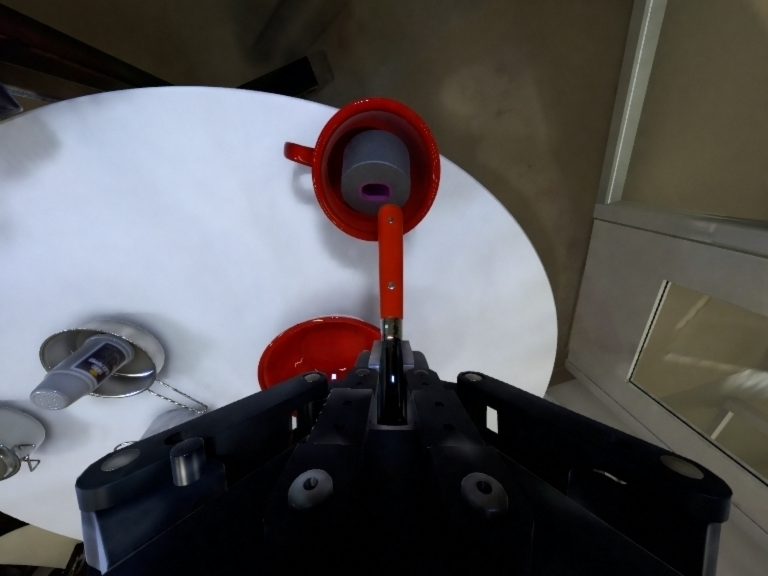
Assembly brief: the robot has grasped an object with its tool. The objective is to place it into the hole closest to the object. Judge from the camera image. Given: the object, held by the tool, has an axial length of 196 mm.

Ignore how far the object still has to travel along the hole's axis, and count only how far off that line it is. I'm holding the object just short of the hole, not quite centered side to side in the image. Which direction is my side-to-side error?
Rightward.

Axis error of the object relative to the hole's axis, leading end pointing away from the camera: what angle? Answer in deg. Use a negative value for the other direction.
0.2

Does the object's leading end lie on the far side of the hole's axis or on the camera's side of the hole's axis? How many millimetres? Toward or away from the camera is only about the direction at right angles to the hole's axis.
2 mm to the far side

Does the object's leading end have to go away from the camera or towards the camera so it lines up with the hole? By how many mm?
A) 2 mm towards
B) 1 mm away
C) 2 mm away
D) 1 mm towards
A
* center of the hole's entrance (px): (375, 192)
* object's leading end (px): (390, 206)
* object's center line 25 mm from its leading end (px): (390, 233)
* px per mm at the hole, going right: 1.3
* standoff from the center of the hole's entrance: 12 mm
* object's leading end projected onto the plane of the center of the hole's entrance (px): (390, 194)
